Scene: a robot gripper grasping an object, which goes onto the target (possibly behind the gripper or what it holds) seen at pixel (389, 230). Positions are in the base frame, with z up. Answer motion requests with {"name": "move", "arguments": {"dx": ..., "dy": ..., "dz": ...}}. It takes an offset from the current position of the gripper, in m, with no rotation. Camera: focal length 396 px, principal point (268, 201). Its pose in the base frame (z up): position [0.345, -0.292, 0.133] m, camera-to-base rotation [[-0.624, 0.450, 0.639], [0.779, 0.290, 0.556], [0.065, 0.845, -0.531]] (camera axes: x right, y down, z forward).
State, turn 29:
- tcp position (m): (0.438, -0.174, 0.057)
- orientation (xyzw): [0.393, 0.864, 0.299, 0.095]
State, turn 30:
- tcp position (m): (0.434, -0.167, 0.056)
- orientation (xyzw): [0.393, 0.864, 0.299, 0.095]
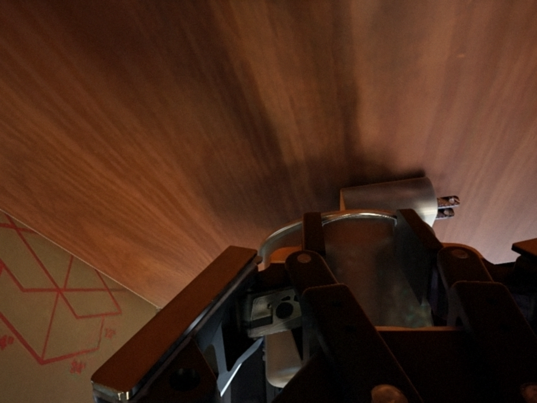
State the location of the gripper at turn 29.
(0.438, -0.174, 0.057)
